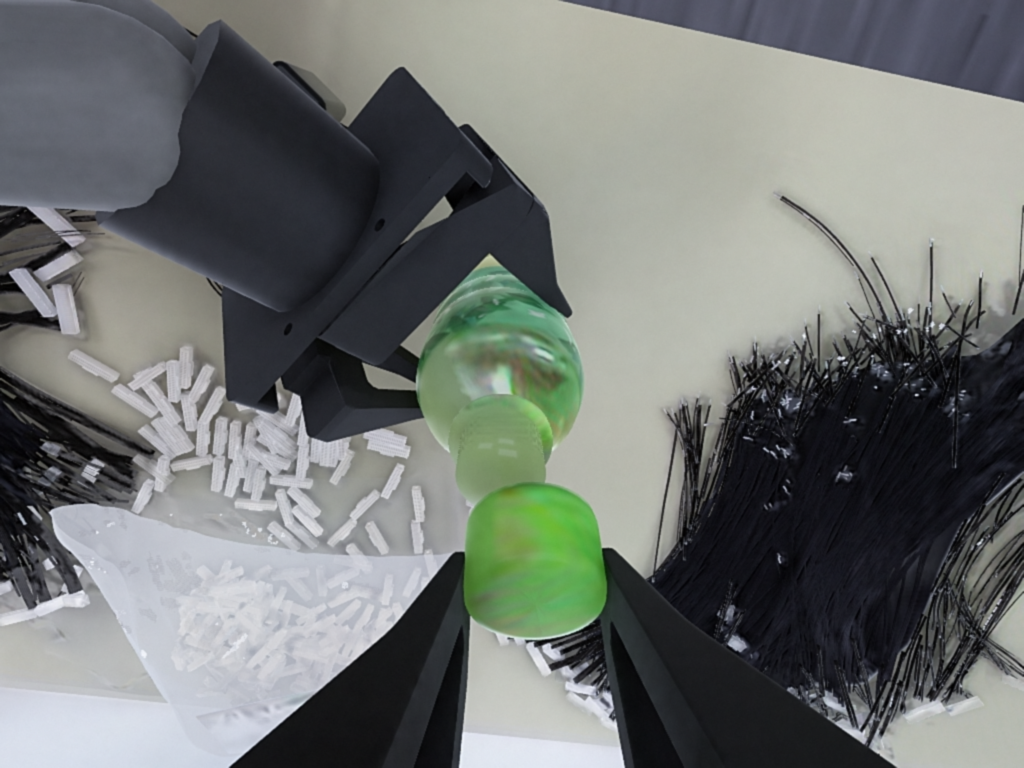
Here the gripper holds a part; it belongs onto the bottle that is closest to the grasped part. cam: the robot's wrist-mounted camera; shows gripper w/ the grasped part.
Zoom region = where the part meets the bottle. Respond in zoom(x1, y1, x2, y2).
zoom(380, 380, 660, 660)
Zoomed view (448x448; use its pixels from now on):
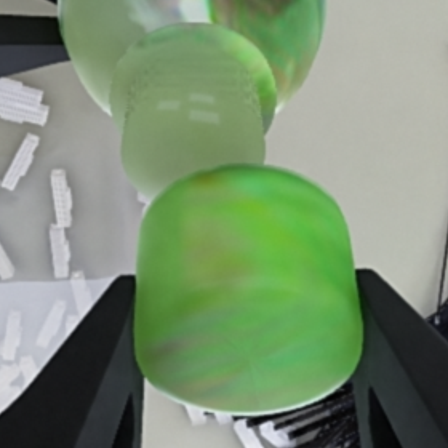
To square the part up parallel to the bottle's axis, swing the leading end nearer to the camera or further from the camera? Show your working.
If it were straight, the part would be seen about 39° from end-on
It's seen about 51° from end-on
Its back end leans 51 - 39 = 12° further from the camera, so its leading end points nearer to the camera
So: Further
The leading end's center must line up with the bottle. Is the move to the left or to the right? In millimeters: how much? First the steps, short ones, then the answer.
Leading end at (242, 235), bottle at (193, 153)
Gap along the axis ≈ 20.0 mm
Pushed straight on, it lands at (237, 156)
Its miss has a component of 43.7 px to the right
Scale that way ≈ 6.0 px/mm
Offset = 43.7 / 6.0 = 7.3 mm
So: 7.3 mm left
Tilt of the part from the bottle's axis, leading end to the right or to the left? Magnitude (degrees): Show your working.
Leading end at (242, 235)
10 mm back along its center line: (245, 295)
If it were straight, that would be at (246, 284)
The difference has a component of 0.5 px to the left
At about 7.49 px/mm, that's 0.5 / 7.49 = 0.1 mm
Its back end leans asin(0.1 / 10) = 1° that way, so its leading end points to the right
So: 1° right
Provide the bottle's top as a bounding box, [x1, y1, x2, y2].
[120, 89, 265, 212]
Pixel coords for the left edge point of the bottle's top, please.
(119, 155)
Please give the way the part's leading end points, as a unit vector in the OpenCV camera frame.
[-0.01, -0.57, 0.82]
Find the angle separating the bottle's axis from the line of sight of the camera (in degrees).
34
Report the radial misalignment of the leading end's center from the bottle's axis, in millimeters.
7.3
